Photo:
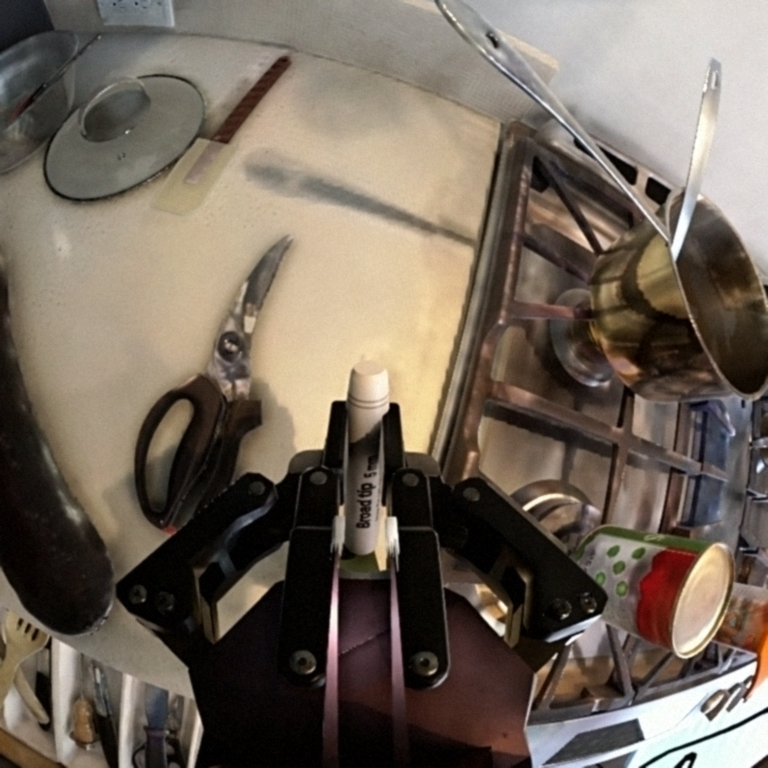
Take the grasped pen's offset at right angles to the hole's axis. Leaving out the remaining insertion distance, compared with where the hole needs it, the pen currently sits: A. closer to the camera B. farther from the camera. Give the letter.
B

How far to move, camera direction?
4 mm toward the camera.

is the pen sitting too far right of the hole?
yes

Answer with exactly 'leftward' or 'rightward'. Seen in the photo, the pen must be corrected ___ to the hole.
leftward

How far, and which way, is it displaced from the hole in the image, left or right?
9 mm right

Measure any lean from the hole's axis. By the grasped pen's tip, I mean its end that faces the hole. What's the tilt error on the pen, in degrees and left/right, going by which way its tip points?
12° right

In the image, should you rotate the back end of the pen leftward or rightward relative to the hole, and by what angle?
Rightward, 12°

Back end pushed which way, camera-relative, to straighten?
Away from the camera.

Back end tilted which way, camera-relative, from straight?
Toward the camera.

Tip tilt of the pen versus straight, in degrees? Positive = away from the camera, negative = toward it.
+24°
